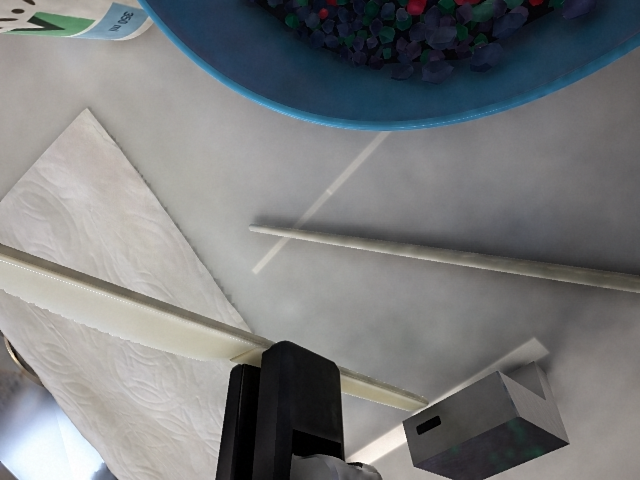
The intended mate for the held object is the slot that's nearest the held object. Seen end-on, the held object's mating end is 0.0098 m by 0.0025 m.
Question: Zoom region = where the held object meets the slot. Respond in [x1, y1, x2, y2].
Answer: [340, 340, 460, 460]
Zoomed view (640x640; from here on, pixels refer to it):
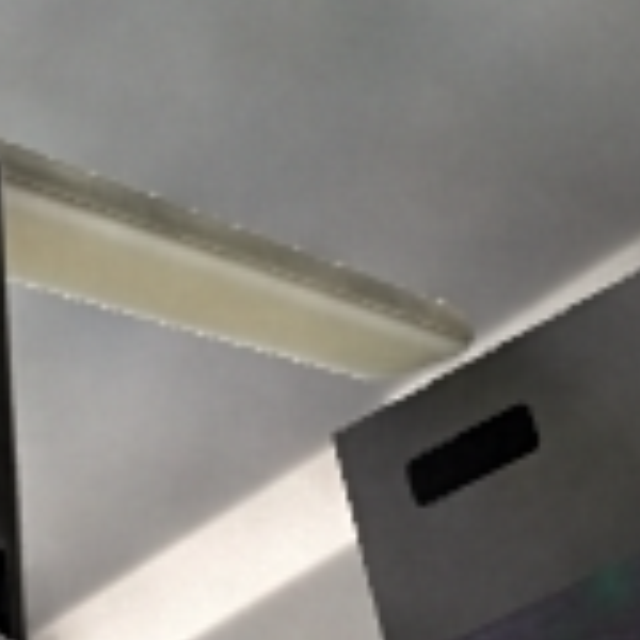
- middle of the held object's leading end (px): (428, 349)
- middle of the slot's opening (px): (471, 455)
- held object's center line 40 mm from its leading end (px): (69, 233)
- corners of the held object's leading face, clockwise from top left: (373, 350), (476, 312), (486, 349), (382, 386)
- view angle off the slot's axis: 37°
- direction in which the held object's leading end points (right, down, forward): [0.68, 0.42, 0.60]
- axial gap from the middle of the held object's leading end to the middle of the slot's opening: 0.7 mm
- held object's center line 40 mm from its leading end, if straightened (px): (28, 166)
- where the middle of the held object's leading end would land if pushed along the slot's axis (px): (435, 352)

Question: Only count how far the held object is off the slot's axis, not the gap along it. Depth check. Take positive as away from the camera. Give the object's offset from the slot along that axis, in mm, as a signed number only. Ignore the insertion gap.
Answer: +5.3

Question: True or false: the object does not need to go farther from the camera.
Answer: True

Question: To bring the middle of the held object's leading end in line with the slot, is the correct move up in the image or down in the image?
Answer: down

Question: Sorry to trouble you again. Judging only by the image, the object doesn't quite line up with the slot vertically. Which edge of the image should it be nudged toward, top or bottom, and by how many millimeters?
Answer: Bottom, 5.2 mm

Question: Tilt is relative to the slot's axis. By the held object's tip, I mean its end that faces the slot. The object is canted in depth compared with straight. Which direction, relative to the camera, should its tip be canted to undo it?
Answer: Toward the camera

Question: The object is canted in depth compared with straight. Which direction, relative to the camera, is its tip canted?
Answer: Away from the camera

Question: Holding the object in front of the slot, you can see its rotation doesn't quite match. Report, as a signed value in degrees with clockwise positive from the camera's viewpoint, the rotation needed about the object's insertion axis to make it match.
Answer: -6 degrees

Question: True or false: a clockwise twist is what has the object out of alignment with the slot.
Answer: True

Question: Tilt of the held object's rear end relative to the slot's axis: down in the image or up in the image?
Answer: down

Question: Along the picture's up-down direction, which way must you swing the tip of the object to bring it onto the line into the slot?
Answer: Downward
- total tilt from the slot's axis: 8°
